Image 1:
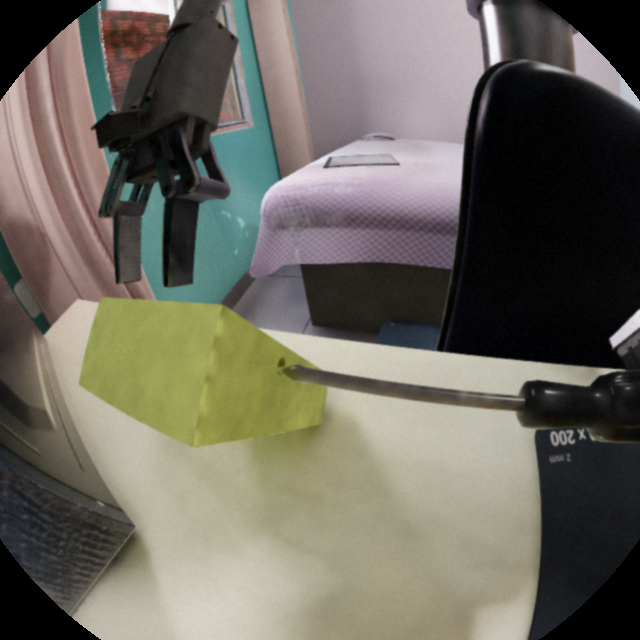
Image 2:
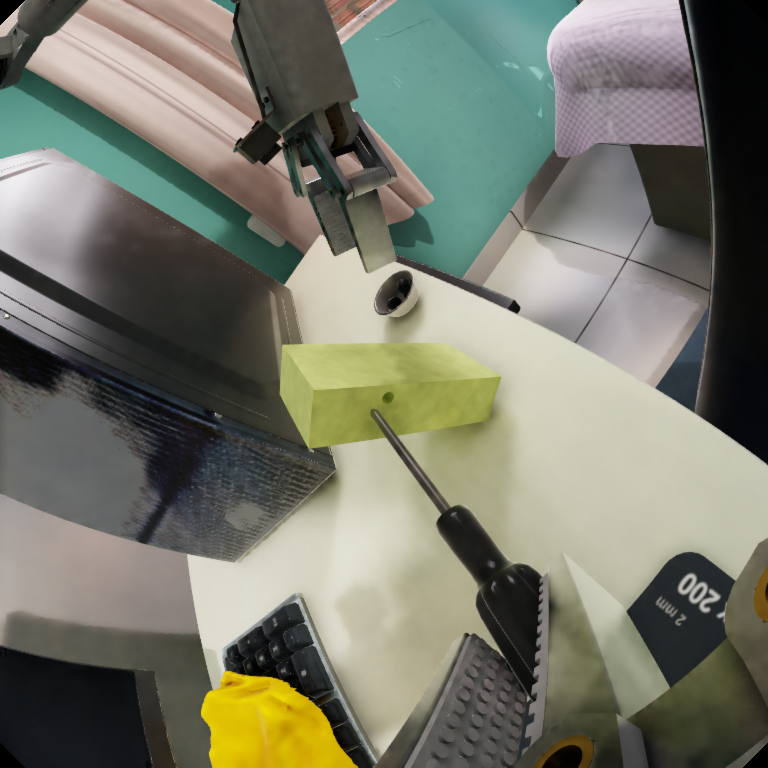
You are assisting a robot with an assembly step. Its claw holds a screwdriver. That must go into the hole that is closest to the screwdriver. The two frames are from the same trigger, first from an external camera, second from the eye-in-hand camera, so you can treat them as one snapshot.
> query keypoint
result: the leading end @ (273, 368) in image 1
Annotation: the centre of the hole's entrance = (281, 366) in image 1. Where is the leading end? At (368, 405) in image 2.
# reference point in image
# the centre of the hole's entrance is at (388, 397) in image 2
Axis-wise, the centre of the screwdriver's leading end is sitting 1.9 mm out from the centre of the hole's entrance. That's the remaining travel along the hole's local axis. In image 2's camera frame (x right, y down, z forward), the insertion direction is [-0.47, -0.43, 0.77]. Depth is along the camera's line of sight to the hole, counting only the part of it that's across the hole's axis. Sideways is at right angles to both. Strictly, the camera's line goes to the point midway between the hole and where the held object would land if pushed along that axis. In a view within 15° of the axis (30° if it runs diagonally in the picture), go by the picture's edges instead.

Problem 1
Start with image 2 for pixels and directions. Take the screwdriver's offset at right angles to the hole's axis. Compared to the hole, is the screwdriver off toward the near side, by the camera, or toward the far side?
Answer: Toward the near side, 6.1 mm.
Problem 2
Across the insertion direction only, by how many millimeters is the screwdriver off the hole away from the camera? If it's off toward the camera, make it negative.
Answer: -6.1 mm
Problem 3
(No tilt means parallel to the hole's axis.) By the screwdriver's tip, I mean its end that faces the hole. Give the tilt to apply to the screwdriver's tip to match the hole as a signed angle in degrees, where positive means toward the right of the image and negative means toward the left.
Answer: -4°
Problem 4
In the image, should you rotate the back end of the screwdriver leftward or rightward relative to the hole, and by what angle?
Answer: Rightward, 4°
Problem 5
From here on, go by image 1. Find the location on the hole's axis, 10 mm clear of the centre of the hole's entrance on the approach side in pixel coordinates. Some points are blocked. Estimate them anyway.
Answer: (312, 371)
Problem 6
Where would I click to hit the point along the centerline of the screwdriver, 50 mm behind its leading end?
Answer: (470, 399)
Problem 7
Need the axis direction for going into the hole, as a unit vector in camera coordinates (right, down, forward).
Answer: [-0.96, -0.08, 0.27]
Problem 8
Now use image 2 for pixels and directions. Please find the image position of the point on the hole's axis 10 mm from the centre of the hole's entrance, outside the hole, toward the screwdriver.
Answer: (399, 408)
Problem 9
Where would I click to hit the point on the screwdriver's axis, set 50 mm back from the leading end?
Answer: (427, 485)
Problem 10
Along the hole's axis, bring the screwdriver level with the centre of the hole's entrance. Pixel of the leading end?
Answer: (366, 403)
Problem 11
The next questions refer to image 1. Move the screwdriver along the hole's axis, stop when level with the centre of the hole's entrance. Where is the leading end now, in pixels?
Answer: (266, 367)
